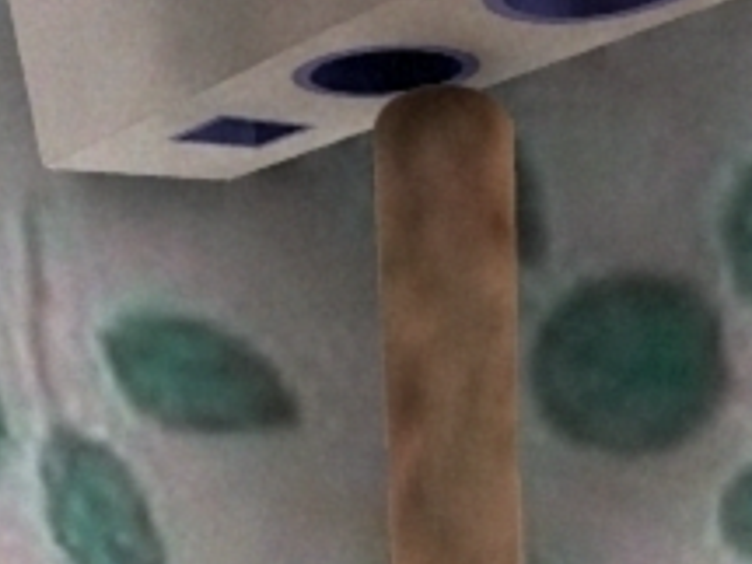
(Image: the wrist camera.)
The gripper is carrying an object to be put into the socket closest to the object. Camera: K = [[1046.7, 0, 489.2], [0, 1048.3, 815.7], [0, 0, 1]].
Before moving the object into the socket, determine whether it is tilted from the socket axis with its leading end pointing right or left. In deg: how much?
right, 3°
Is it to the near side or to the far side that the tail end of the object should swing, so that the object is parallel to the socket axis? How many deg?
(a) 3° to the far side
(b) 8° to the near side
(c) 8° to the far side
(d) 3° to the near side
c
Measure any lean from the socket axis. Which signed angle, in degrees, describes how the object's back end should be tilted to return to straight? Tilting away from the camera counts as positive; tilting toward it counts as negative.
+8°
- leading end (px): (442, 94)
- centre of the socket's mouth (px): (386, 73)
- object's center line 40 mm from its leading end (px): (453, 446)
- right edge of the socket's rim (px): (463, 67)
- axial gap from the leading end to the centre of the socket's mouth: 2.1 mm
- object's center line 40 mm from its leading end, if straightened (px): (469, 446)
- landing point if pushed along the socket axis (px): (440, 73)
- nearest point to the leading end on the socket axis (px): (388, 94)
